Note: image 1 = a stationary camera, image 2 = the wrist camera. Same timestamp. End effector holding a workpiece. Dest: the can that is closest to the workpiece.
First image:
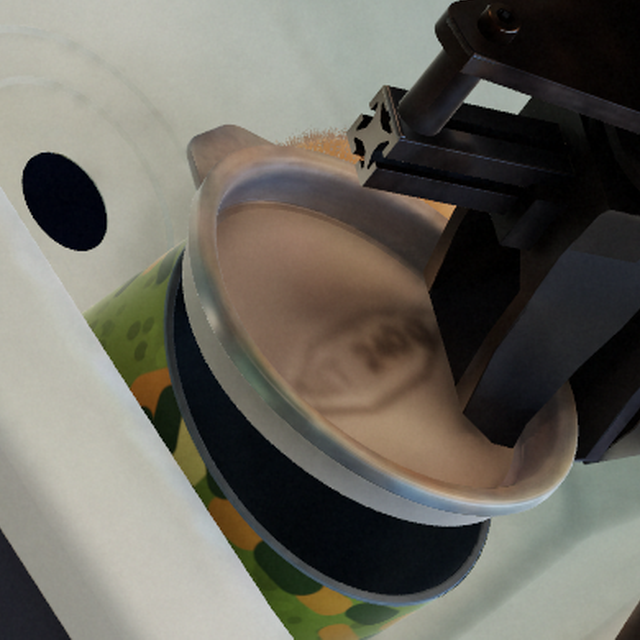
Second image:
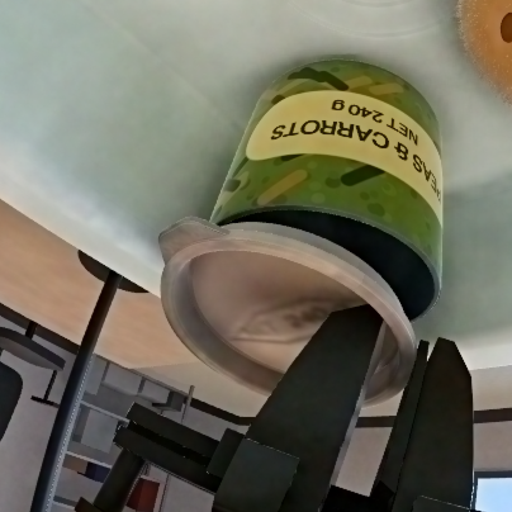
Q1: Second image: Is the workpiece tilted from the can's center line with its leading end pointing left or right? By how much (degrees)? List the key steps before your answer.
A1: Leading end at (291, 313)
10 mm back along its center line: (279, 345)
If it were straight, that would be at (283, 350)
The difference has a component of 5.2 px left
At about 4.19 px/mm, that's 5.2 / 4.19 = 1.2 mm
Its tail end leans asin(1.2 / 10) = 7° that way, so its leading end points right
Answer: right, 7°
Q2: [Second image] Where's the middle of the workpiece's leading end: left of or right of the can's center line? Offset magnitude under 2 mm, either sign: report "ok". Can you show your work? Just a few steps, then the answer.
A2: Leading end at (291, 313), can at (317, 284)
Gap along the axis ≈ 9.5 mm
Pushed straight in, it lands at (298, 280)
Its miss has a component of 19.3 px left
Scale that way ≈ 3.86 px/mm
Offset = 19.3 / 3.86 = 5.0 mm
Answer: left
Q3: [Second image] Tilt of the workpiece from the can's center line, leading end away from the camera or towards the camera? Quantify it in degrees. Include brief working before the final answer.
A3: Leading end at (291, 313)
10 mm back along its center line: (279, 345)
If it were straight, that would be at (283, 350)
The difference has a component of 2.8 px towards the camera
At about 1.42 px/mm, that's 2.8 / 1.42 = 2.0 mm
Its tail end leans asin(2.0 / 10) = 12° that way, so its leading end points away from the camera
Answer: away, 12°
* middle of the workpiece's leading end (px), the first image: (353, 361)
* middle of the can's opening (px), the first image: (335, 402)
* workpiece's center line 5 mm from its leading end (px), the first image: (373, 338)
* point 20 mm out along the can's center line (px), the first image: (429, 341)
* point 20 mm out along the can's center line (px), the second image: (303, 356)
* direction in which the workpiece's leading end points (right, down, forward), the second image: [0.26, -0.71, 0.65]
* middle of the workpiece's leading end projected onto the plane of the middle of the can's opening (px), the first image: (309, 390)
